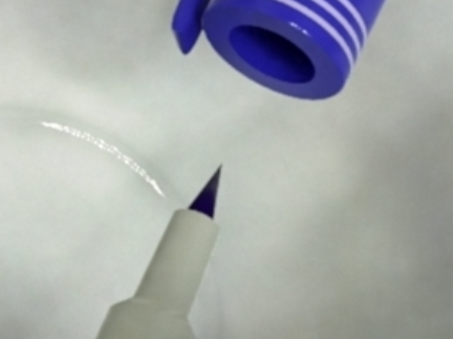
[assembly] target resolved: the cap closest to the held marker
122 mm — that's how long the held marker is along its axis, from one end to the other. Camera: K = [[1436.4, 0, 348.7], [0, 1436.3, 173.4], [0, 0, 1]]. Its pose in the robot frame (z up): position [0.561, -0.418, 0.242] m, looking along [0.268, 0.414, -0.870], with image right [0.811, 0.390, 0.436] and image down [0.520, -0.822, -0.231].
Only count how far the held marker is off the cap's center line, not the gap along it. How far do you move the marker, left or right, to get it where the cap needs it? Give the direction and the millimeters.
0.7 mm left
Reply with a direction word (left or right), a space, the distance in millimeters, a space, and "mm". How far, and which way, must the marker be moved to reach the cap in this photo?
left 0.7 mm
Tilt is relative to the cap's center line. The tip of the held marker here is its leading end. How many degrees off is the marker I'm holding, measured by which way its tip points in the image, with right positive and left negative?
-4°
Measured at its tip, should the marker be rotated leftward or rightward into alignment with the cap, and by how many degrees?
Rightward, 4°
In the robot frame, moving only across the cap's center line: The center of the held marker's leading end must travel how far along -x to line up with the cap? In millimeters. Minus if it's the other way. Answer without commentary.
+1.0
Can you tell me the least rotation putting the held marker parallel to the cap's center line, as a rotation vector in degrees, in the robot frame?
[6, 0, -3]
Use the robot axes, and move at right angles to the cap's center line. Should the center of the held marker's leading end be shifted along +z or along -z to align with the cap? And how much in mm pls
+z, 1.4 mm
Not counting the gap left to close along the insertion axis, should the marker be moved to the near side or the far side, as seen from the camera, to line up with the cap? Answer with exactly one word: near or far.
near
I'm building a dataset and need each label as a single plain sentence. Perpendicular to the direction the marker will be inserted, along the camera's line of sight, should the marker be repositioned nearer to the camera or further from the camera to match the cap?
It should be repositioned nearer to the camera.
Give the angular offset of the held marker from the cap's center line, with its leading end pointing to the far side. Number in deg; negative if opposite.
+5
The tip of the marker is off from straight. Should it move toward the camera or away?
toward
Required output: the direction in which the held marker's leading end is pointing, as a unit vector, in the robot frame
[-0.06, 1.00, -0.08]
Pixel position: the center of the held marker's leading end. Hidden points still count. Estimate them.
[222, 162]
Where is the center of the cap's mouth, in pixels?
[271, 54]
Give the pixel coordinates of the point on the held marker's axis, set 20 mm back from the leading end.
[156, 318]
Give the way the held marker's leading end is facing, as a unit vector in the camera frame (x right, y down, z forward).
[0.31, -0.83, 0.47]
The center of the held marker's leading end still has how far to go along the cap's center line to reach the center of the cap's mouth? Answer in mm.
14.1 mm
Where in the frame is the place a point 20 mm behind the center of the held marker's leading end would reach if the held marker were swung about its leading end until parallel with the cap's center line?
[140, 316]
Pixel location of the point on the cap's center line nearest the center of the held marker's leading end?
[218, 155]
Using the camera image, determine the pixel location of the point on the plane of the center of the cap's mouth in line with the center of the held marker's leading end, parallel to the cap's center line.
[274, 63]
